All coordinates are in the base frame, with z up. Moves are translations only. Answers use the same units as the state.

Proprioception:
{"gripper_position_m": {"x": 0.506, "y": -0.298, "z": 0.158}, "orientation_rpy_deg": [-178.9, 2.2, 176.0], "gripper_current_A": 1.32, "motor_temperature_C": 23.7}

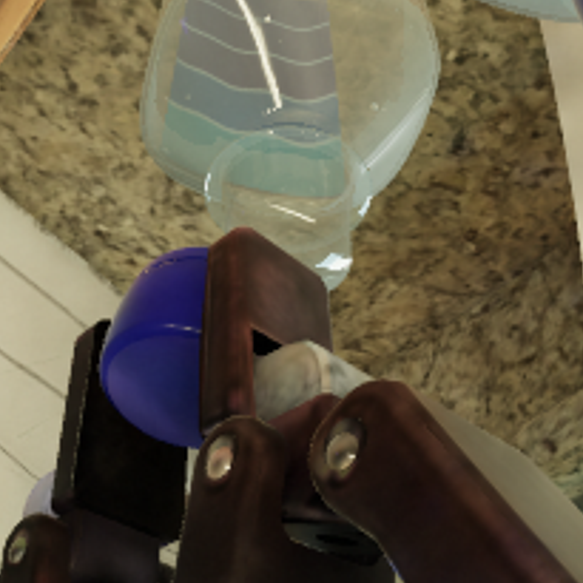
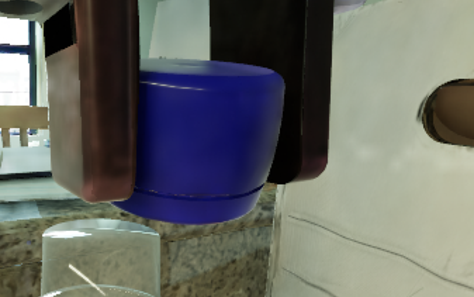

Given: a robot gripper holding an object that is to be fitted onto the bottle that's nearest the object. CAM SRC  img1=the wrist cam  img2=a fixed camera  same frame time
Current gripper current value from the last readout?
1.32 A
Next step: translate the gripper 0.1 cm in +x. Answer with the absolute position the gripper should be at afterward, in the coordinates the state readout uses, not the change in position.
{"x": 0.507, "y": -0.298, "z": 0.158}
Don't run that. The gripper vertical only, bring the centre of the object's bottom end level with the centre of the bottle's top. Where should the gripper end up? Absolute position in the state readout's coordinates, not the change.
{"x": 0.506, "y": -0.298, "z": 0.148}
